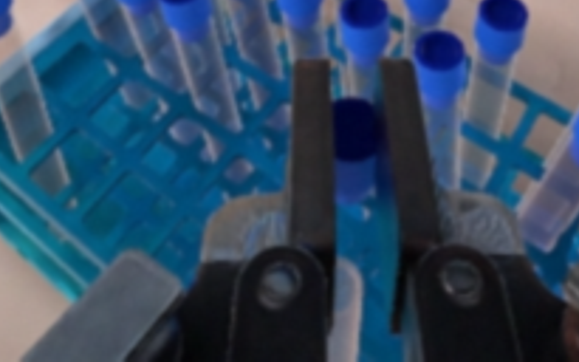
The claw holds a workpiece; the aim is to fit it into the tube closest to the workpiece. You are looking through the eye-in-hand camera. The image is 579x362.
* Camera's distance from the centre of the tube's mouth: 19.4 cm
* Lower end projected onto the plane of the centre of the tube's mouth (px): [344, 247]
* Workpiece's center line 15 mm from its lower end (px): [350, 139]
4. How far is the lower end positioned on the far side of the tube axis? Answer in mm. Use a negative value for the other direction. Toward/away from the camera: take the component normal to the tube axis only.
8
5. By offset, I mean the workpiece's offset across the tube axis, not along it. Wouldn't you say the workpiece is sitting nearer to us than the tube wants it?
No
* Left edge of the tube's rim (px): [310, 284]
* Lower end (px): [347, 182]
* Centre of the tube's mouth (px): [334, 285]
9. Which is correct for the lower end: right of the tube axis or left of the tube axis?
Right
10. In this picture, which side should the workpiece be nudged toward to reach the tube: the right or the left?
It should be nudged toward the left.
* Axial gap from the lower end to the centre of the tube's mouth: 27 mm
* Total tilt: 1 degree
